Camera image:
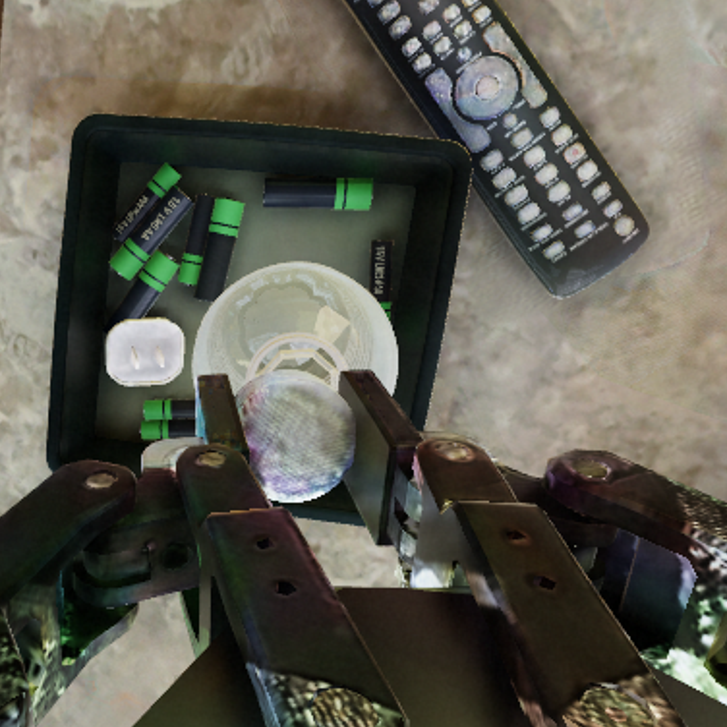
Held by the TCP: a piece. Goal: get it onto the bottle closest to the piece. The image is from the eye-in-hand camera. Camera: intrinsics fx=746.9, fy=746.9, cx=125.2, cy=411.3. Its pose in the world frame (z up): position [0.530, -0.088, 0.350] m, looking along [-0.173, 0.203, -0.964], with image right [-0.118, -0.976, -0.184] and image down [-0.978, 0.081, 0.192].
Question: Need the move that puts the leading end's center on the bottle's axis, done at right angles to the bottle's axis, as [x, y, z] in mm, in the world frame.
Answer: [2.5, -4.5, 0.0]
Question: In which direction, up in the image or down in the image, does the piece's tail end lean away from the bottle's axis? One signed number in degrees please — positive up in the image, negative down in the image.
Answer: -2
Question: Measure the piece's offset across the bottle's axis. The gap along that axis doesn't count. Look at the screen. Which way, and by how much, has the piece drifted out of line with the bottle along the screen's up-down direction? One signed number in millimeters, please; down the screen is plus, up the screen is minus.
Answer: +3 mm
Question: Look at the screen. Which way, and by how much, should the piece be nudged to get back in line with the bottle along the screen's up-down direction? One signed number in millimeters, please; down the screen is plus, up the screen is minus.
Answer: -3 mm
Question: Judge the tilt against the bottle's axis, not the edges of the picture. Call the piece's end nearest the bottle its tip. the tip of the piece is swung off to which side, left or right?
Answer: left
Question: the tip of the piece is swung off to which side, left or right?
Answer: left
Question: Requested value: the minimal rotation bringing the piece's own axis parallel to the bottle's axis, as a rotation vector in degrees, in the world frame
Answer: [-9, 3, 0]
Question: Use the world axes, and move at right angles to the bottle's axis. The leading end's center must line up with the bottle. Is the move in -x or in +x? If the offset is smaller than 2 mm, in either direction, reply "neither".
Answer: +x
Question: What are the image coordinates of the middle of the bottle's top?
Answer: (298, 391)
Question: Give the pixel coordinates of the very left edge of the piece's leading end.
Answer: (222, 430)
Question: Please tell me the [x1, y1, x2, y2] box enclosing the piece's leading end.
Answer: [222, 369, 346, 488]
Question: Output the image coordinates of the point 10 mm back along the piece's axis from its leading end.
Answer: (293, 442)
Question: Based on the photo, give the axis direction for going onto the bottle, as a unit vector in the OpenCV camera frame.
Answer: [0.18, -0.19, 0.96]
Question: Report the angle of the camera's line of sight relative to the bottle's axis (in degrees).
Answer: 10 deg
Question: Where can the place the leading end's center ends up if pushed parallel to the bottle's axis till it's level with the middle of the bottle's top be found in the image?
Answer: (281, 402)
